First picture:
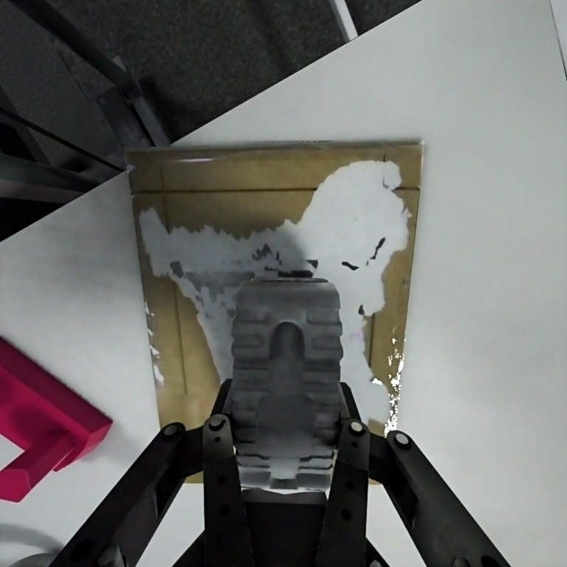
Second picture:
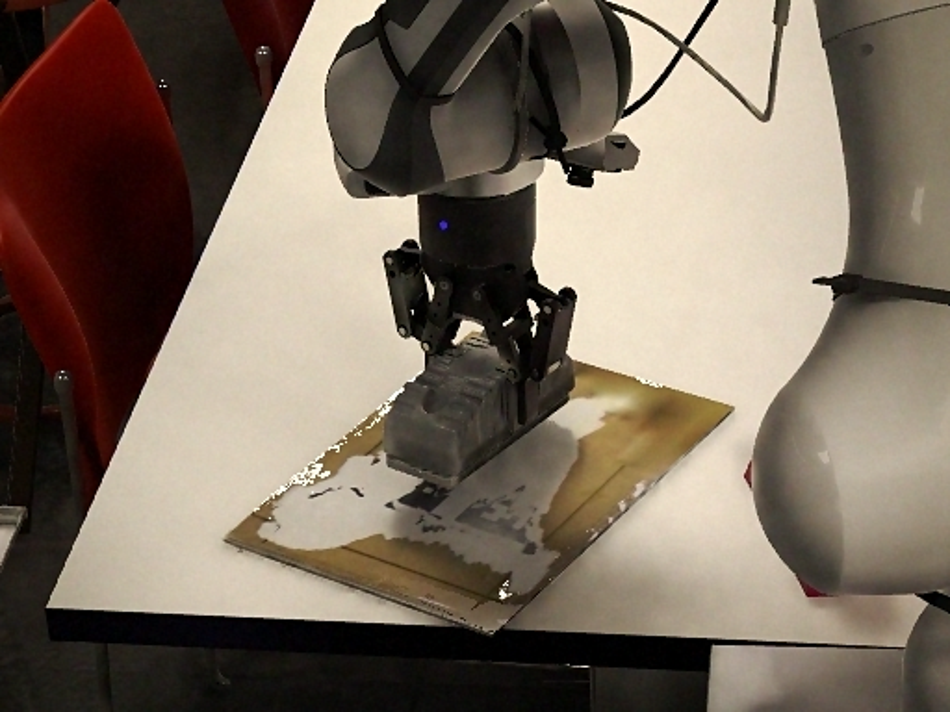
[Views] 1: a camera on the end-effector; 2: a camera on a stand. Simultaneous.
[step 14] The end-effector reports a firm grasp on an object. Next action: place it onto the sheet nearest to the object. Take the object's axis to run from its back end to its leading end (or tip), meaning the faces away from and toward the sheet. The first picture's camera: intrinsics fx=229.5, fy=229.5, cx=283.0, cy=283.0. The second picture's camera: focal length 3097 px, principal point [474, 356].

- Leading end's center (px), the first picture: [287, 368]
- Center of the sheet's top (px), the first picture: [274, 340]
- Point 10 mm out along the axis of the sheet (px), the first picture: [273, 346]
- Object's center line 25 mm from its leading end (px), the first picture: [287, 392]
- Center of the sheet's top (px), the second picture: [483, 470]
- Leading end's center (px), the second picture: [479, 432]
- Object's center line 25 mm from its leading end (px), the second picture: [478, 399]
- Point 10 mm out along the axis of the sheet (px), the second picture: [483, 457]
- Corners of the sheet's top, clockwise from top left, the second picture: [218, 538], [473, 327], [736, 406], [494, 637]
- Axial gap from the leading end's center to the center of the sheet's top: 19.5 mm
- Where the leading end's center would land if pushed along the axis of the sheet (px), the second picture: [480, 456]
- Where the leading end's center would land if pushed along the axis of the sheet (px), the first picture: [287, 355]
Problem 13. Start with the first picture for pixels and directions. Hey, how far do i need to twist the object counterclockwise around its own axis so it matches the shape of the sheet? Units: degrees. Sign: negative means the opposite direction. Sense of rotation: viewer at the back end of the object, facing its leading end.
1.5
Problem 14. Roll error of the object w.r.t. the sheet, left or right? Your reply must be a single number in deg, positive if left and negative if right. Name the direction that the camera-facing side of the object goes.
-1.5
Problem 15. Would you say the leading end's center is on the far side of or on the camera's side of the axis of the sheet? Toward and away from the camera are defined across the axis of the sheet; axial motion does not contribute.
Far side
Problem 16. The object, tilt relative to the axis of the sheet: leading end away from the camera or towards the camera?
Towards
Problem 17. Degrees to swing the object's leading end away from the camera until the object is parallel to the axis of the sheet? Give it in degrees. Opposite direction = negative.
3.6
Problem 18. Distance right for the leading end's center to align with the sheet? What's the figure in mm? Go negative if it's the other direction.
-11.7
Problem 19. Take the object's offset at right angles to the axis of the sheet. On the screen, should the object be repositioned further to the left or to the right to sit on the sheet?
It should be repositioned further to the left.
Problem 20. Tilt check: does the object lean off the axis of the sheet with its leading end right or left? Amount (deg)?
0.6° left
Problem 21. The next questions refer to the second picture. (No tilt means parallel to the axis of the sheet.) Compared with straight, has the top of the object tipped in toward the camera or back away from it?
It has tipped 3.2 degrees back away from the camera.
